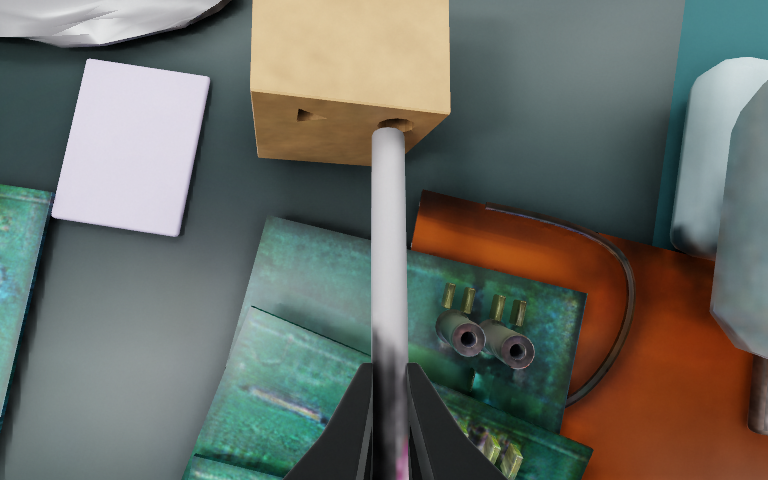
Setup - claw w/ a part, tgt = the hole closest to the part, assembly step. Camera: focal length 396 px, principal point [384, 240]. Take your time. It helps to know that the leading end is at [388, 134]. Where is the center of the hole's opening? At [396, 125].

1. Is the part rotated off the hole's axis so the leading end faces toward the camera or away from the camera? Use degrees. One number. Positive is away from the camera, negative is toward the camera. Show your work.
If it were straight, the part would be seen about 70° from end-on
It's seen about 62° from end-on
Its rear end leans 70 - 62 = 8° toward the camera, so its leading end points away from the camera
Answer: +8
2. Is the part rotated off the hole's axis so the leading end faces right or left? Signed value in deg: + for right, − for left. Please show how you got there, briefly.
Leading end at [388, 134]
50 mm back along its center line: [389, 298]
If it were straight, that would be at [388, 298]
The difference has a component of 1.2 px right
At about 3.5 px/mm, that's 1.2 / 3.5 = 0.3 mm
Its rear end leans asin(0.3 / 50) = 0° that way
Answer: 0
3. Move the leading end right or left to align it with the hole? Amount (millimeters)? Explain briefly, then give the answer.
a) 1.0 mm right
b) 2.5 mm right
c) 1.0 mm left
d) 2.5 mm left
Leading end at [388, 134], hole at [396, 125]
Gap along the axis ≈ 1.9 mm
Pushed straight in, it lands at [388, 128]
Its miss has a component of 8.1 px left
Scale that way ≈ 3.29 px/mm
Offset = 8.1 / 3.29 = 2.5 mm
Answer: b
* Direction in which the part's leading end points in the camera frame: [0.00, -0.97, 0.23]
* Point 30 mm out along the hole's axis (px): [396, 224]
